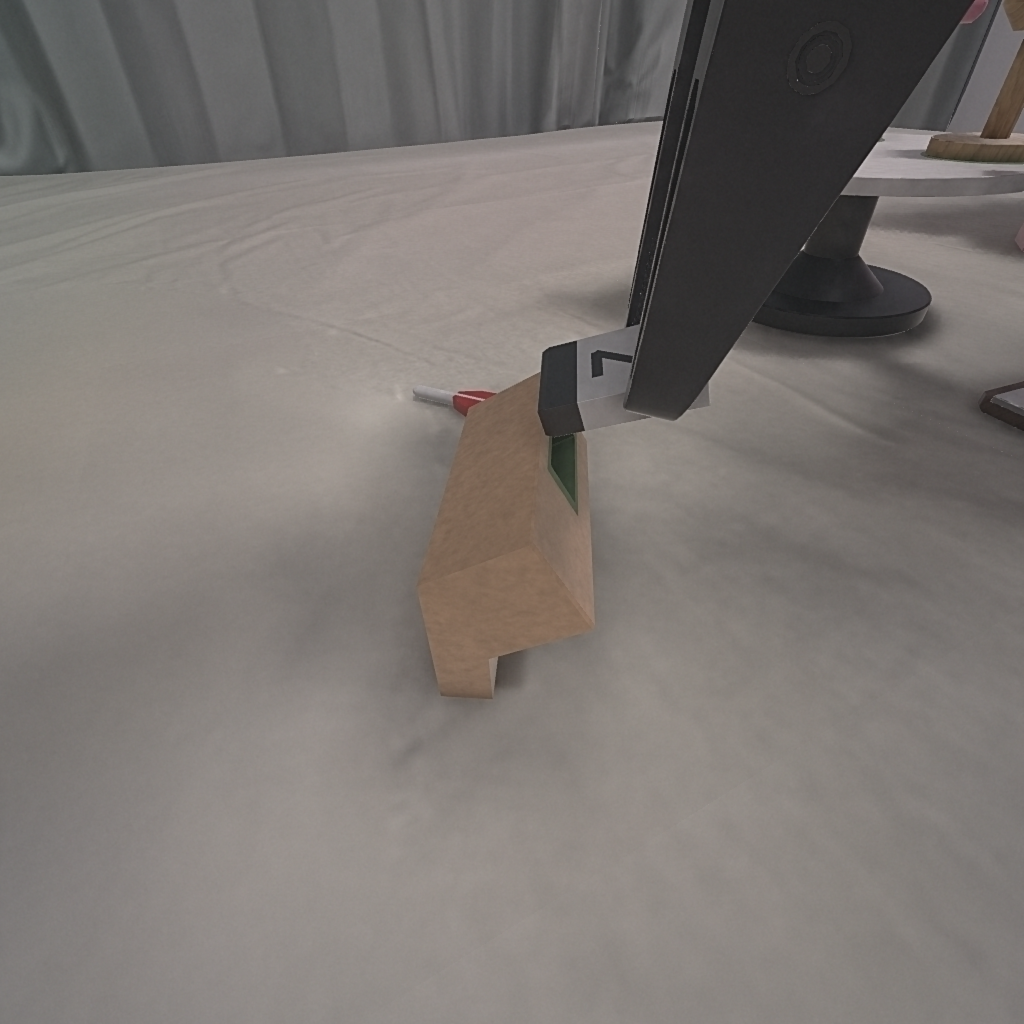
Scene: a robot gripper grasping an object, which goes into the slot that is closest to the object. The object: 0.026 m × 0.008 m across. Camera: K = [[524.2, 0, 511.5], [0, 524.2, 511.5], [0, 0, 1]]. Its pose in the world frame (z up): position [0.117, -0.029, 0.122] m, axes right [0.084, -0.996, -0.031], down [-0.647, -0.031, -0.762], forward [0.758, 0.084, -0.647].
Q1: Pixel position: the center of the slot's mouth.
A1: (564, 449)

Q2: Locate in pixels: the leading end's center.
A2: (543, 391)

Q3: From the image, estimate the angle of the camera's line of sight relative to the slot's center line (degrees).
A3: 75°

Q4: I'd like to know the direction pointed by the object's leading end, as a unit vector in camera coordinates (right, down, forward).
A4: [-0.95, 0.16, 0.28]

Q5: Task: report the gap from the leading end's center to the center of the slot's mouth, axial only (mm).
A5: 4.6 mm

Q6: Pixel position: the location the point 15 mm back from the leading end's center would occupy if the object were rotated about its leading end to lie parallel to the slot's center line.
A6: (602, 363)

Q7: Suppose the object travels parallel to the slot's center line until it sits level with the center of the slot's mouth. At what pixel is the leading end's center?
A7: (526, 400)

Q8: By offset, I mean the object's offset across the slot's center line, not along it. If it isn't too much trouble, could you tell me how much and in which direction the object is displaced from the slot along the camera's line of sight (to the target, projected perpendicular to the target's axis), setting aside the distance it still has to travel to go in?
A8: 13.6 mm toward the camera

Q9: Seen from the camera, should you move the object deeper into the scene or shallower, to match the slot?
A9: Deeper

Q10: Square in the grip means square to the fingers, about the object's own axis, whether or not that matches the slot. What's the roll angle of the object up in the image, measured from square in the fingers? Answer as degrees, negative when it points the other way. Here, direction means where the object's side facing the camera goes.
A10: -6

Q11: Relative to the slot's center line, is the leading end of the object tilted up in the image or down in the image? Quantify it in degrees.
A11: up, 13°

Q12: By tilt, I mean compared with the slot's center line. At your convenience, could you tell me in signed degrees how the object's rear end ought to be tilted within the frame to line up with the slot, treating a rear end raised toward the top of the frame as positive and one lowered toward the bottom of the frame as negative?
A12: +13°

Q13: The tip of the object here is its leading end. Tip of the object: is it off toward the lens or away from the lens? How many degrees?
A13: Toward the lens, 4°

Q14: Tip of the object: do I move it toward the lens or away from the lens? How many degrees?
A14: Away from the lens, 4°

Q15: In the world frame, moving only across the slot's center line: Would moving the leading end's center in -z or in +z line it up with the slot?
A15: -z

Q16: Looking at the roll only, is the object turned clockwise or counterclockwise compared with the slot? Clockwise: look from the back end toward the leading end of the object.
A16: counterclockwise

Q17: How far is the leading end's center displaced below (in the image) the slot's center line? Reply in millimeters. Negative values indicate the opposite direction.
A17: -15.1

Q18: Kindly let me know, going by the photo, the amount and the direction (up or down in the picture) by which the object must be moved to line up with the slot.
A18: Down, 15.1 mm

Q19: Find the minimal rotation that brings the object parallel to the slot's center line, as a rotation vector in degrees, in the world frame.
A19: [-13, 1, 2]

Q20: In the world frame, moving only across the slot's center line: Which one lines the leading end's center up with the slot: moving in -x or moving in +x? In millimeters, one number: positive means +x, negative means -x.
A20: 5.2

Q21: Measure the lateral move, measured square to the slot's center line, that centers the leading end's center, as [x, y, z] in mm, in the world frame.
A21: [5.2, -9.5, -17.2]
